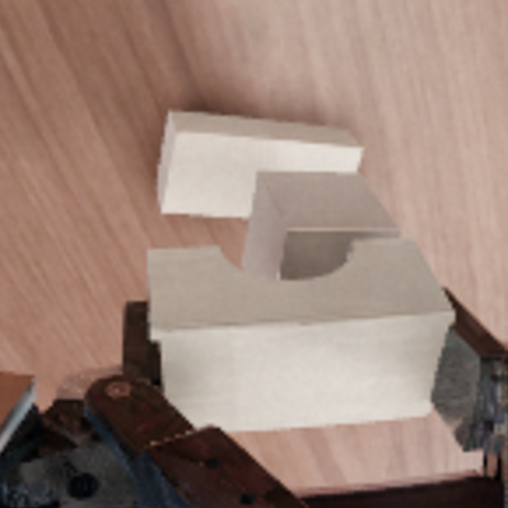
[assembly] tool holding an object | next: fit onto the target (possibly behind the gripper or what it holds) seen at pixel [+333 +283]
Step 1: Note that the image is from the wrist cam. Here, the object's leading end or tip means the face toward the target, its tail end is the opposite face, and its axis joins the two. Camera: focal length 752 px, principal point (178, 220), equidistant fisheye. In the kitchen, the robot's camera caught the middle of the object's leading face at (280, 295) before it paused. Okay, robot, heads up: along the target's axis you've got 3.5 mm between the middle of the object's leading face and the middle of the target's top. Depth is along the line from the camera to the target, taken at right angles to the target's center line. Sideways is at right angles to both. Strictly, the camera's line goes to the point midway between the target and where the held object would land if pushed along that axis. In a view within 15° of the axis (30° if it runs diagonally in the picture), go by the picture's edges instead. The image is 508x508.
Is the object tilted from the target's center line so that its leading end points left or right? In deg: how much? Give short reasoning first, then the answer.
Leading end at (280, 295)
20 mm back along its center line: (296, 350)
If it were straight, that would be at (304, 352)
The difference has a component of 6.6 px left
At about 4.72 px/mm, that's 6.6 / 4.72 = 1.4 mm
Its tail end leans asin(1.4 / 20) = 4° that way, so its leading end points right
Answer: 4° right
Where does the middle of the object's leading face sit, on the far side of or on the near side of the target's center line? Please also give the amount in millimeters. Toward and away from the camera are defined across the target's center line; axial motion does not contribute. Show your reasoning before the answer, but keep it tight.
Leading end at (280, 295), target at (333, 283)
Gap along the axis ≈ 3.5 mm
Pushed straight on, it lands at (276, 286)
Its miss has a component of 21.6 px to the near side
Scale that way ≈ 3.14 px/mm
Offset = 21.6 / 3.14 = 6.9 mm
Answer: 6.9 mm to the near side
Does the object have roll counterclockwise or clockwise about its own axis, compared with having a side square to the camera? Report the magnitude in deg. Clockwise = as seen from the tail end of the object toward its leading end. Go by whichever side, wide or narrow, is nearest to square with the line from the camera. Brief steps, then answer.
Across its leading end, its midline runs from (148, 301) to (404, 288)
Square to the camera, that would run from (155, 330) to (405, 258)
So it's rolled about 17° clockwise
Answer: 17° clockwise
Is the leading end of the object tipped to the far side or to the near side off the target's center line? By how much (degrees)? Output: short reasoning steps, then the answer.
If it were straight, the object would be seen about 41° from end-on
It's seen about 38° from end-on
Its tail end leans 41 - 38 = 3° to the near side, so its leading end points to the far side
Answer: 3° to the far side
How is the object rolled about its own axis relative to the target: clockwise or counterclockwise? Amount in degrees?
6° counterclockwise
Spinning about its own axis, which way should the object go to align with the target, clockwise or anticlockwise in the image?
It should go clockwise.
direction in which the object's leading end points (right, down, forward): [-0.06, -0.51, 0.86]
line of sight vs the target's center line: 42°
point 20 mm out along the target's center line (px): (361, 336)
